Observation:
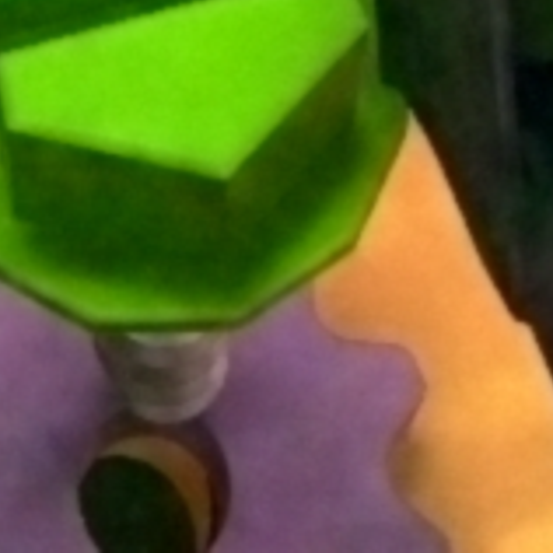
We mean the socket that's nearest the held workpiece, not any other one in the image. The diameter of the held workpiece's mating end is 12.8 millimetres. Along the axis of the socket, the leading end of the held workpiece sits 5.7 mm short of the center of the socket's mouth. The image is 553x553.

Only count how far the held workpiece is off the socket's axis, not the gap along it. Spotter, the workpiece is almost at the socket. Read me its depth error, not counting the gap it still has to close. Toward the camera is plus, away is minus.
-8.2 mm
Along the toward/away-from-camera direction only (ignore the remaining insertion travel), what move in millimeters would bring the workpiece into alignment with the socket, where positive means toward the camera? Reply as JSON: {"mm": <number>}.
{"mm": 8.2}
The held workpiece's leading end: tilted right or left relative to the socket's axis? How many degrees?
5 deg right
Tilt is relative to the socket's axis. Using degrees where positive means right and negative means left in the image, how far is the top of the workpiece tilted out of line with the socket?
-5°
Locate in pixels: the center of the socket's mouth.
(154, 485)
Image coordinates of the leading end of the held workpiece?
(166, 356)
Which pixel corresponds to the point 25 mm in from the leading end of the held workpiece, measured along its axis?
(169, 226)
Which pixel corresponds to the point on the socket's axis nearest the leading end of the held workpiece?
(160, 461)
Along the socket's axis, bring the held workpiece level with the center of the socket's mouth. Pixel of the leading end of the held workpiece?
(160, 381)
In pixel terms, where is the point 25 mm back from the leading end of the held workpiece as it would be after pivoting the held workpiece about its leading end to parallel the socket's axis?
(197, 229)
